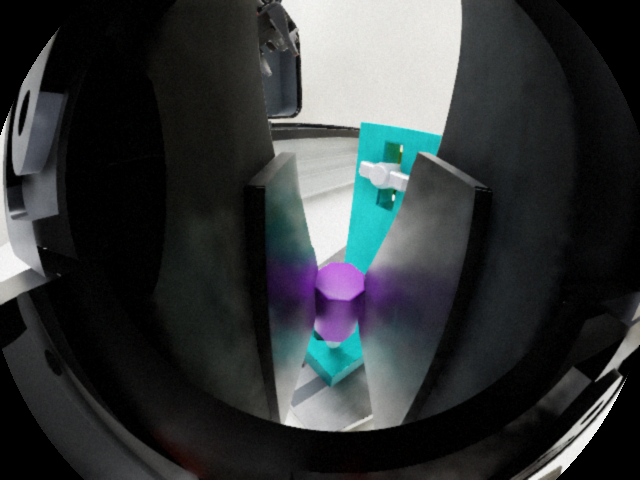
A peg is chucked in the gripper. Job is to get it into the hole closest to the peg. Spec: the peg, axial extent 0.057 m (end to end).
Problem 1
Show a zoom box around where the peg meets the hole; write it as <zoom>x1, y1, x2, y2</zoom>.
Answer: <zoom>270, 280, 380, 390</zoom>
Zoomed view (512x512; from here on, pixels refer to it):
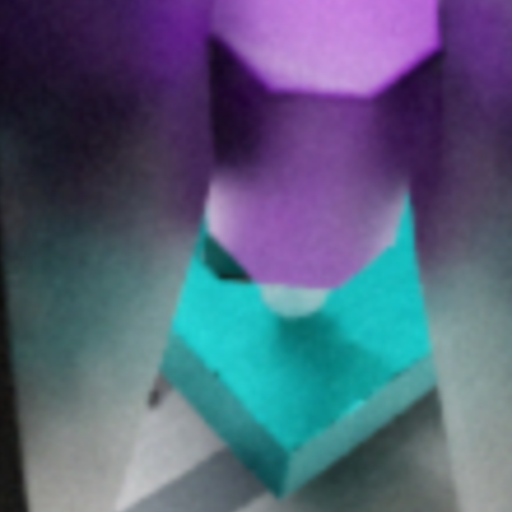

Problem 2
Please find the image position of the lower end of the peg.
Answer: [292, 298]

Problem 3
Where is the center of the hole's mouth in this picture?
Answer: [239, 246]

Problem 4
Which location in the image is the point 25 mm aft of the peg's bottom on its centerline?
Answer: [304, 200]

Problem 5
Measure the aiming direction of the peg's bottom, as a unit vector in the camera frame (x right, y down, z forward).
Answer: [0.00, 0.75, 0.66]

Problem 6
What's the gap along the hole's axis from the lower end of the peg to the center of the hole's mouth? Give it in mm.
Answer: 2.6 mm

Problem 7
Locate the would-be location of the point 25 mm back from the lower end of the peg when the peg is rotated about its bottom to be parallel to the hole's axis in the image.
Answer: [316, 159]

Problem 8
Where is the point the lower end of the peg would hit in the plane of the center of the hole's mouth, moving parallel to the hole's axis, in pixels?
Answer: [289, 310]

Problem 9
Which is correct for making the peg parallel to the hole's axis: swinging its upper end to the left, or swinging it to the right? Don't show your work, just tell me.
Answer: Right

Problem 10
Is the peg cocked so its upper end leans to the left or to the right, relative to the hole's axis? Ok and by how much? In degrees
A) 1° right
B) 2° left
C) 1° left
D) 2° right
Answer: B

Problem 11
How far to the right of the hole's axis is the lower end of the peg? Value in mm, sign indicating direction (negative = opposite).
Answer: +7.1

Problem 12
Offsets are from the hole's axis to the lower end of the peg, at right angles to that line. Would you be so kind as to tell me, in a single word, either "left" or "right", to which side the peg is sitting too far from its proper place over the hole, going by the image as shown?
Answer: right

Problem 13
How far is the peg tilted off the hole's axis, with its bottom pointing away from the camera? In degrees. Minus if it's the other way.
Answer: +12

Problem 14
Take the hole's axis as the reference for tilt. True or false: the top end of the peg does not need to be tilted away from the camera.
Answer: False

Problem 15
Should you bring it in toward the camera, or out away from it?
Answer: Out away from it

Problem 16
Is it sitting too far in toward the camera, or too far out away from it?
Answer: Too far in toward the camera

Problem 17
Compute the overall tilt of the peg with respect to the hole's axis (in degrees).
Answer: 12
